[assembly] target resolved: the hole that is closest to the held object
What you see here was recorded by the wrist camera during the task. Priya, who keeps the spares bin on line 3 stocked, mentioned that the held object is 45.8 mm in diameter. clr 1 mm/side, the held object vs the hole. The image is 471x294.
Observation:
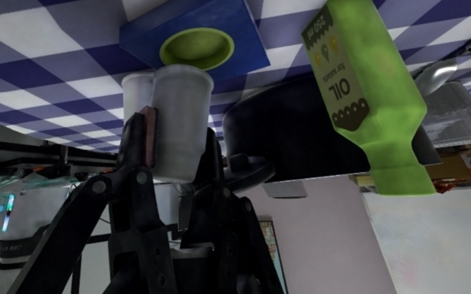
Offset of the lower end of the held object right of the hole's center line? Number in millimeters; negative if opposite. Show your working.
Leading end at (183, 82), hole at (197, 53)
Gap along the axis ≈ 14.2 mm
Pushed straight in, it lands at (181, 66)
Its miss has a component of 16.6 px left
Scale that way ≈ 1.34 px/mm
Offset = 16.6 / 1.34 = 12.4 mm
Answer: -12.4
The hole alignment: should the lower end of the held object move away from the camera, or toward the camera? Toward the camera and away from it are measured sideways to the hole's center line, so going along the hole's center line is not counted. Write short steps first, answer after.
Leading end at (183, 82), hole at (197, 53)
Gap along the axis ≈ 14.2 mm
Pushed straight in, it lands at (181, 66)
Its miss has a component of 10.9 px away from the camera
Scale that way ≈ 0.73 px/mm
Offset = 10.9 / 0.73 = 14.9 mm
Answer: toward
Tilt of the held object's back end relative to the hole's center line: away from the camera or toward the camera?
toward
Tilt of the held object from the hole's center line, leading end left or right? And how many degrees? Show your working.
Leading end at (183, 82)
50 mm back along its center line: (174, 147)
If it were straight, that would be at (189, 149)
The difference has a component of 14.3 px left
At about 1.52 px/mm, that's 14.3 / 1.52 = 9.4 mm
Its back end leans asin(9.4 / 50) = 11° that way, so its leading end points right
Answer: 11° right
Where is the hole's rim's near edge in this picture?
(196, 31)
